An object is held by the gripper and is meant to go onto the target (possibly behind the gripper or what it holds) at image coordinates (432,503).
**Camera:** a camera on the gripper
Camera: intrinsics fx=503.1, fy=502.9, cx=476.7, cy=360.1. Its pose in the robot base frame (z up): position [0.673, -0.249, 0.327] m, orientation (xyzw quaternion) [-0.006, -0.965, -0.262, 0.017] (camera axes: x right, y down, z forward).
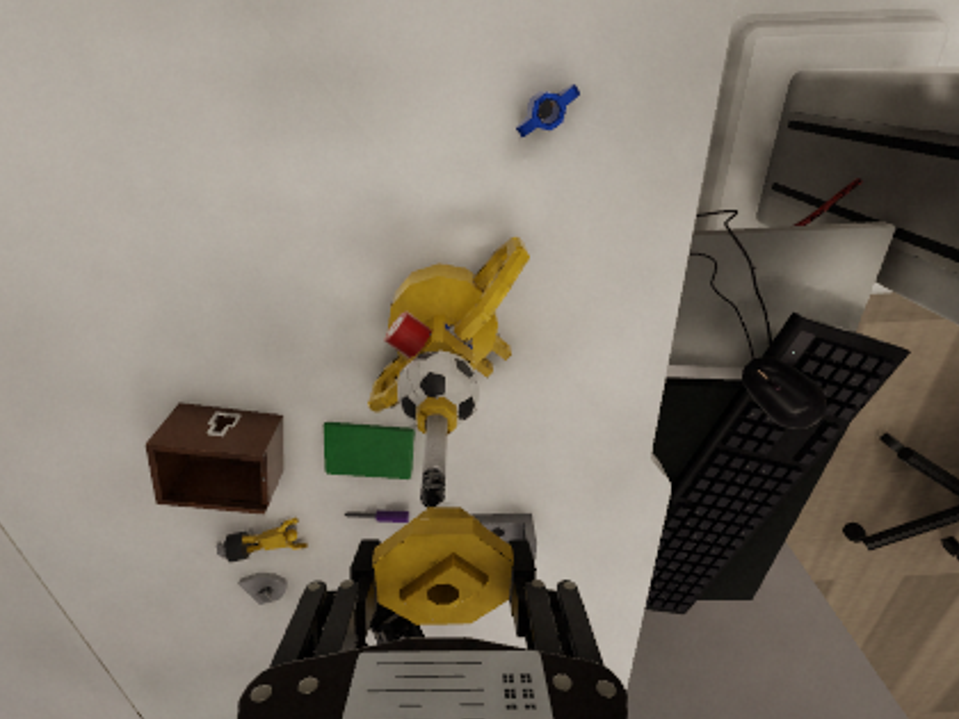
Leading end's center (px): (444, 532)
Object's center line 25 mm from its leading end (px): (443, 590)
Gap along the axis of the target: 12 mm
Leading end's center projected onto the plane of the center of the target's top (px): (445, 508)
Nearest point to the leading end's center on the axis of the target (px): (430, 527)

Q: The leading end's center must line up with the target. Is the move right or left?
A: Left

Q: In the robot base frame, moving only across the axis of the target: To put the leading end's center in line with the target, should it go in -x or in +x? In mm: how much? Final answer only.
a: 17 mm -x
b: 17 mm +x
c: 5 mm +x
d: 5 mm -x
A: c

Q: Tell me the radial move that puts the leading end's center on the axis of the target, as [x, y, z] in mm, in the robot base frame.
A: [5.2, -3.4, 0.0]

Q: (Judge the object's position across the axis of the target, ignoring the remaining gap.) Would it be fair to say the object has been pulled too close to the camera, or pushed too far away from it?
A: pushed

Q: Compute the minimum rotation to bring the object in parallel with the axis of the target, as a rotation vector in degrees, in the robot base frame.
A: [-1, 0, 0]

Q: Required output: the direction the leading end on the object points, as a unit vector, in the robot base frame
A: [0.00, 0.02, -1.00]
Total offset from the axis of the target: 6 mm
